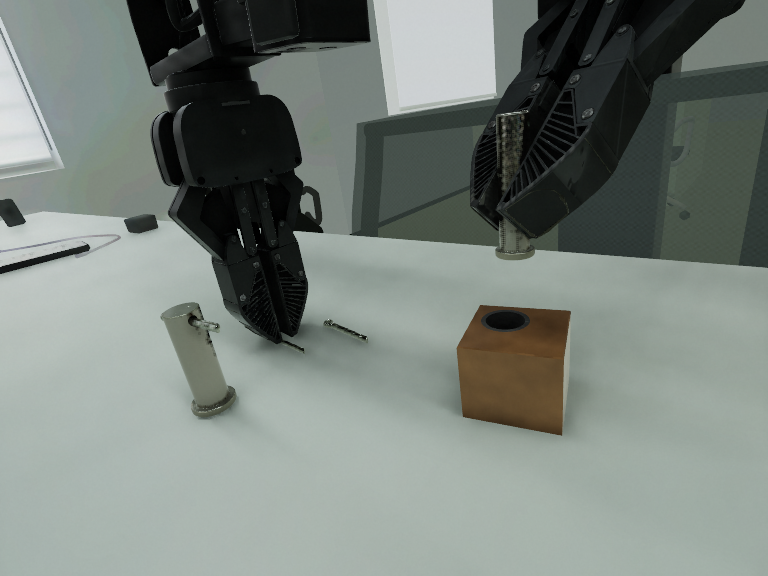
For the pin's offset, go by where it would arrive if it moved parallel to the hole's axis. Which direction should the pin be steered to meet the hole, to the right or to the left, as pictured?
It should be steered to the left.
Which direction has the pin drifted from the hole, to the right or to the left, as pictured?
It has drifted to the right.
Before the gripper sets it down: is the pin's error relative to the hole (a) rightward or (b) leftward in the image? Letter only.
a
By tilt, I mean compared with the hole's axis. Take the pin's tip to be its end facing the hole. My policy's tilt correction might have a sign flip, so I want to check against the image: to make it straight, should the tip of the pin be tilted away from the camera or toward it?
The tip should be tilted away from the camera.
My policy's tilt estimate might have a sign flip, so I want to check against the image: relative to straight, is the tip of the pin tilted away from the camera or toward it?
The tip is tilted toward the camera.
